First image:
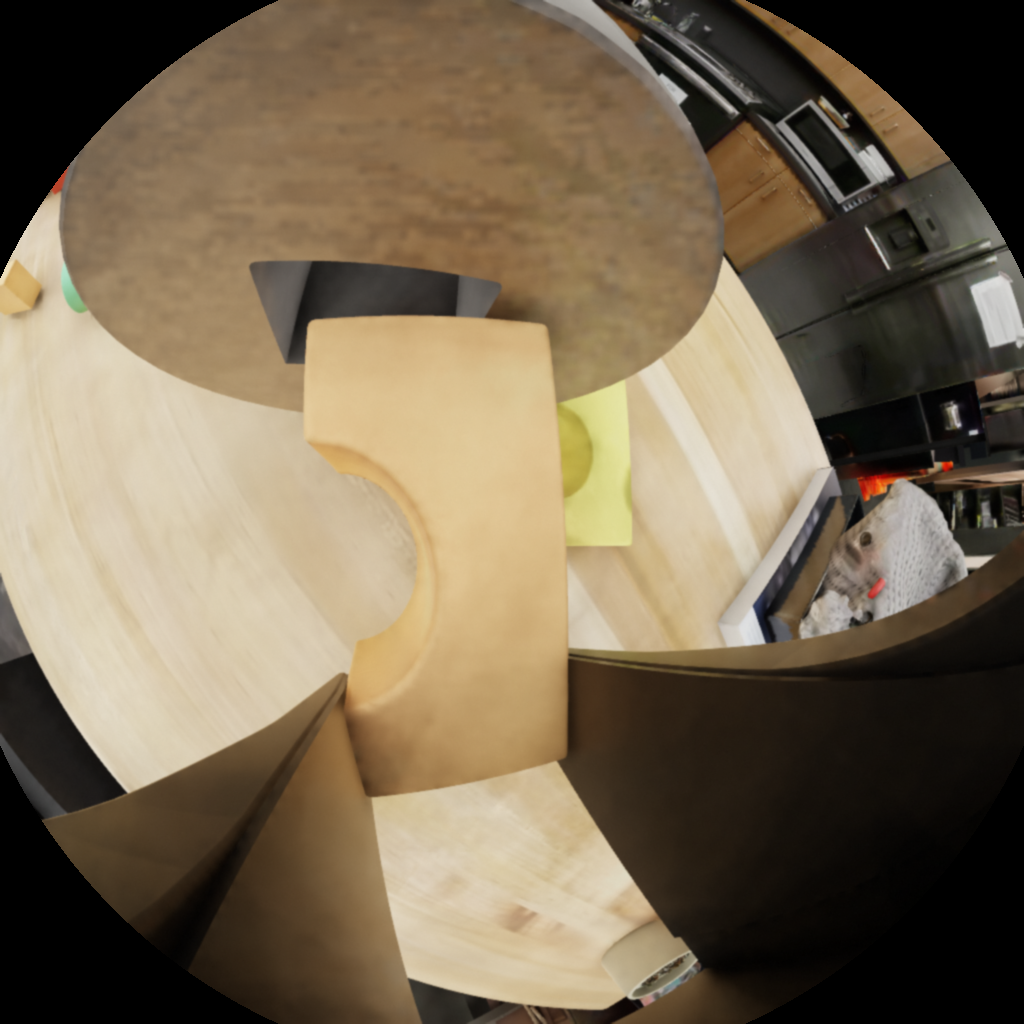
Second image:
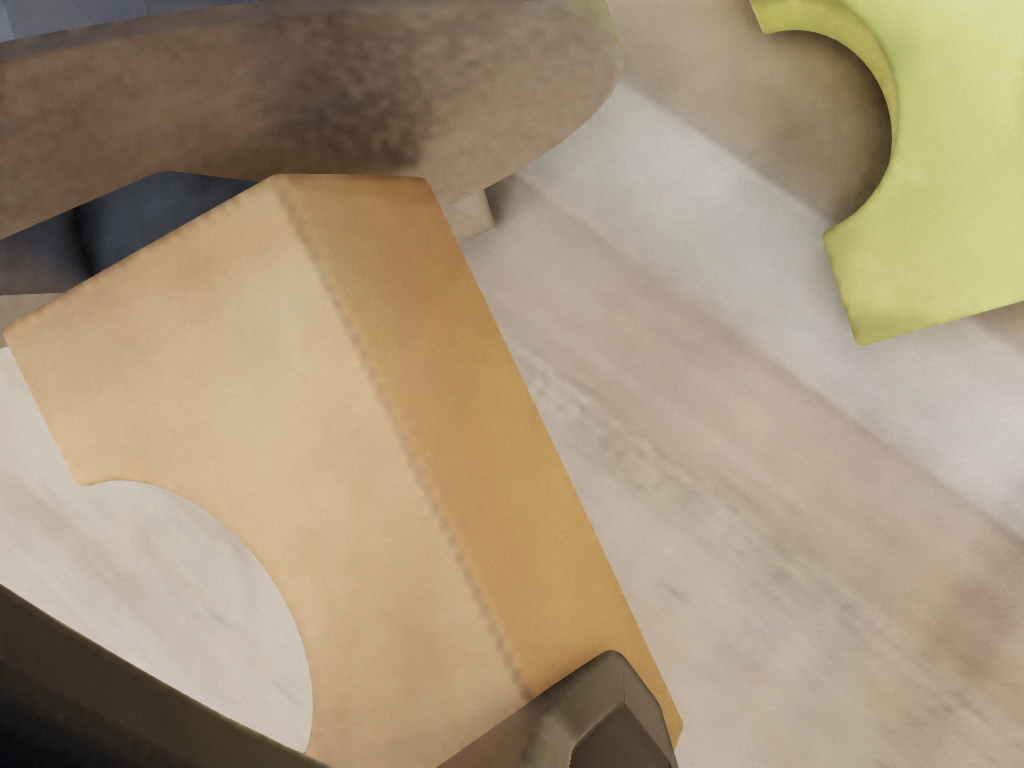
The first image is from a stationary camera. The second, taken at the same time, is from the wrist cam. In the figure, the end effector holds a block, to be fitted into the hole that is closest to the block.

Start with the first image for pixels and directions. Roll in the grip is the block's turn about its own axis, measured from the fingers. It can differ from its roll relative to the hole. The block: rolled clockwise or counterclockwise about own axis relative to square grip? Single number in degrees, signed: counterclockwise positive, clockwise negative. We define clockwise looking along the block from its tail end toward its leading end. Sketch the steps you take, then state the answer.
Across its leading end, its midline runs from [323, 358] to [516, 357]
Square in the fingers, that would run from [322, 357] to [514, 359]
So it's rolled about 3° counterclockwise
So: 3
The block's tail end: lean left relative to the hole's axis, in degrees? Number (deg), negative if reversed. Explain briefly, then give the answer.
Leading end at [421, 355]
50 mm back along its center line: [437, 615]
If it were straight, that would be at [413, 623]
The difference has a component of 26.5 px right
At about 5.38 px/mm, that's 26.5 / 5.38 = 4.9 mm
Its tail end leans asin(4.9 / 50) = 6° that way, so its leading end points left
So: -6
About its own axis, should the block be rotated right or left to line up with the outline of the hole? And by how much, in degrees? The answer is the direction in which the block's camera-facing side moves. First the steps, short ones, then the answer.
Across its leading end, its midline runs from [323, 358] to [516, 357]
Matched to the hole, that would run from [322, 357] to [514, 359]
So it's rolled about 2° left
So: Right, 2 deg
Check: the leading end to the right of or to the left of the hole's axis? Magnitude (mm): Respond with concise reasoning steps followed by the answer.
Leading end at [421, 355], hole at [370, 326]
Gap along the axis ≈ 3.3 mm
Pushed straight in, it lands at [423, 340]
Its miss has a component of 54.4 px right
Scale that way ≈ 5.2 px/mm
Offset = 54.4 / 5.2 = 10.5 mm
So: Right, 10.5 mm
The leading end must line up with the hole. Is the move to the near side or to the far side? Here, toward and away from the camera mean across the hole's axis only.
Near side
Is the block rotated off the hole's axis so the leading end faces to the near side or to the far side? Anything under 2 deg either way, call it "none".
Near side
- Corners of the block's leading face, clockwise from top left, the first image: [306, 316], [550, 321], [492, 383], [333, 386]
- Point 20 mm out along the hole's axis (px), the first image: [357, 428]
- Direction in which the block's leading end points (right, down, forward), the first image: [-0.06, -1.00, -0.03]
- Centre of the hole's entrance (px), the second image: [123, 242]
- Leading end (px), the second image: [225, 240]
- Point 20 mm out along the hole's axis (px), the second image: [177, 409]
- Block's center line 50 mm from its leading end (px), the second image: [410, 631]
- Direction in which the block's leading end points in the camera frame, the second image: [-0.42, -0.91, -0.06]
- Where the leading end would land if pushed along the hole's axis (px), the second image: [217, 212]
